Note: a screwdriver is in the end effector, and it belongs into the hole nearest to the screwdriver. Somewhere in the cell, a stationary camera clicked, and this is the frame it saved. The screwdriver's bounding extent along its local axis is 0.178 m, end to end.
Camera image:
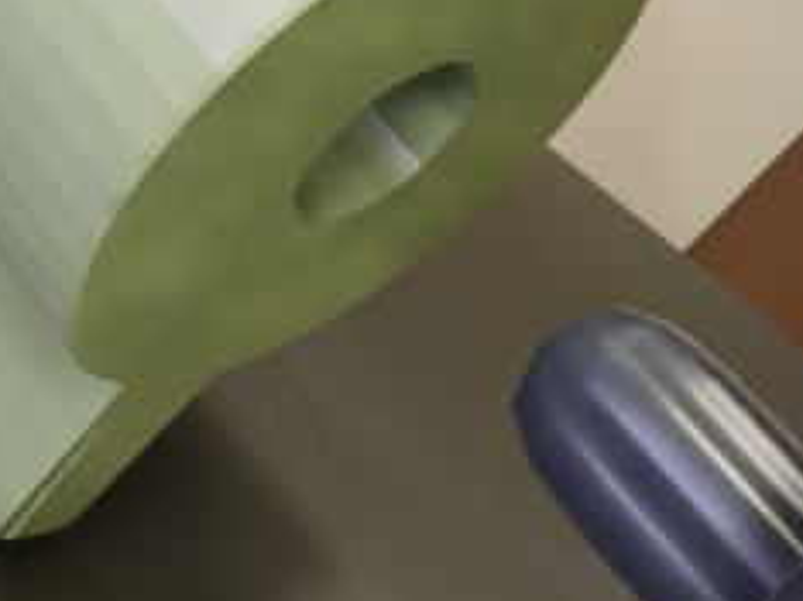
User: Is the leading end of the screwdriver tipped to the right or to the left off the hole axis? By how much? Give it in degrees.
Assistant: 2° left
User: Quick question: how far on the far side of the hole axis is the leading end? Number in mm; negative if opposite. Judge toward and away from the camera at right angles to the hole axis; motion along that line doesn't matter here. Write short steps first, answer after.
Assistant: Leading end at [550, 340], hole at [387, 144]
Gap along the axis ≈ 19.6 mm
Pushed straight in, it lands at [401, 163]
Its miss has a component of 22.5 px further from the camera
Scale that way ≈ 4.29 px/mm
Offset = 22.5 / 4.29 = 5.2 mm
=> 5.2
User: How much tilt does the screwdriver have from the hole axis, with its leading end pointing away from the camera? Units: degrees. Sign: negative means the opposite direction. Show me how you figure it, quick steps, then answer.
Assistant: If it were straight, the screwdriver would be seen about 77° from end-on
It's seen about 81° from end-on
Its back end leans 81 - 77 = 4° further from the camera, so its leading end points nearer to the camera
=> -4
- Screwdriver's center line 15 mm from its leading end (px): [677, 478]
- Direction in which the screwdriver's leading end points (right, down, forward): [-0.67, -0.73, 0.13]
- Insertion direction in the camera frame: [-0.63, -0.75, 0.21]
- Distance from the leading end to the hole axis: 5.3 mm
